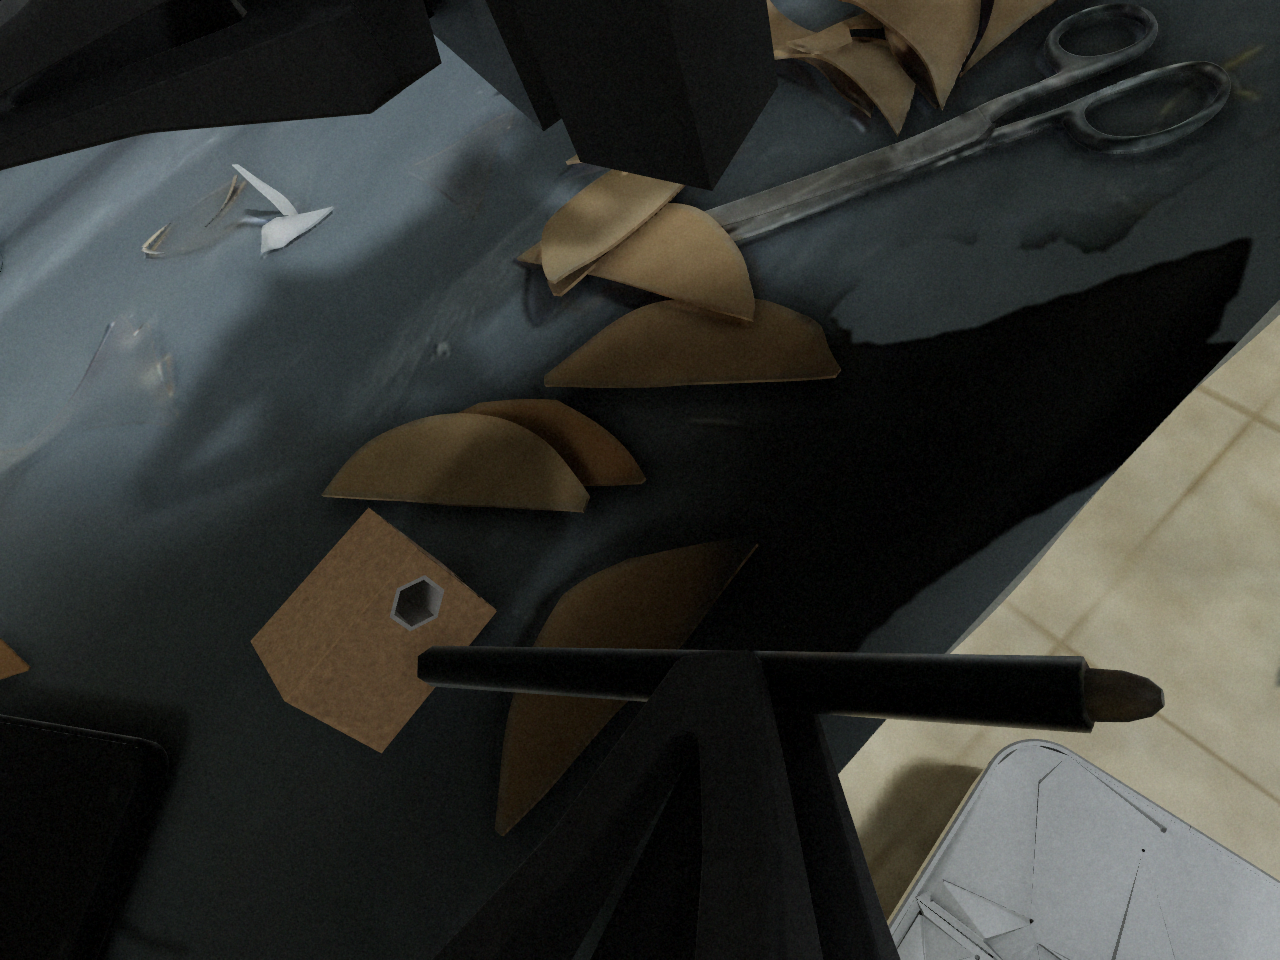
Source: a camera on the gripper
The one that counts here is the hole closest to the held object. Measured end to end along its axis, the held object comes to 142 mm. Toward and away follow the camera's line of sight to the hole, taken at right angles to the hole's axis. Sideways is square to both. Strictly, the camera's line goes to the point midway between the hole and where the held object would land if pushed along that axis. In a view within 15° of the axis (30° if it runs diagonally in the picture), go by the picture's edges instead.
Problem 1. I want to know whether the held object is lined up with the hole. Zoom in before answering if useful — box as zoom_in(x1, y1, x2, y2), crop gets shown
zoom_in(270, 530, 540, 800)
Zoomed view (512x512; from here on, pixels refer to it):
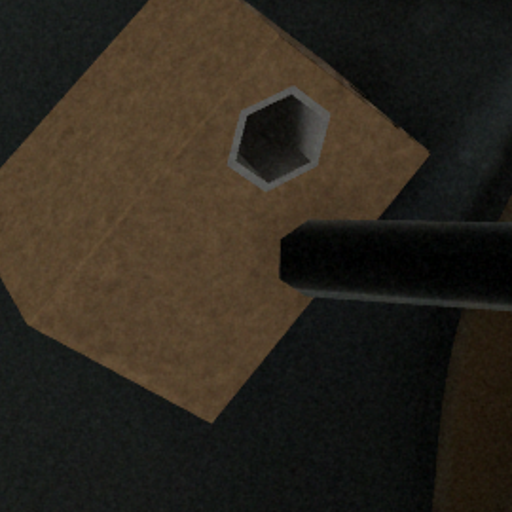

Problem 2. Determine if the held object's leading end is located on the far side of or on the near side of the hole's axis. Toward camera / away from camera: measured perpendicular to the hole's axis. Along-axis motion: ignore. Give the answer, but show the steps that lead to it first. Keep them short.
Leading end at [304, 257], hole at [279, 139]
Gap along the axis ≈ 21.3 mm
Pushed straight in, it lands at [238, 186]
Its miss has a component of 6.8 px to the far side
Scale that way ≈ 6.46 px/mm
Offset = 6.8 / 6.46 = 1.1 mm
So: far side

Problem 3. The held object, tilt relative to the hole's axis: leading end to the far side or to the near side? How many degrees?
8° to the far side
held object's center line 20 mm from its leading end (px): [410, 262]
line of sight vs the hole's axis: 33°
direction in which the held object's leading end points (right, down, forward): [-0.75, 0.12, 0.65]
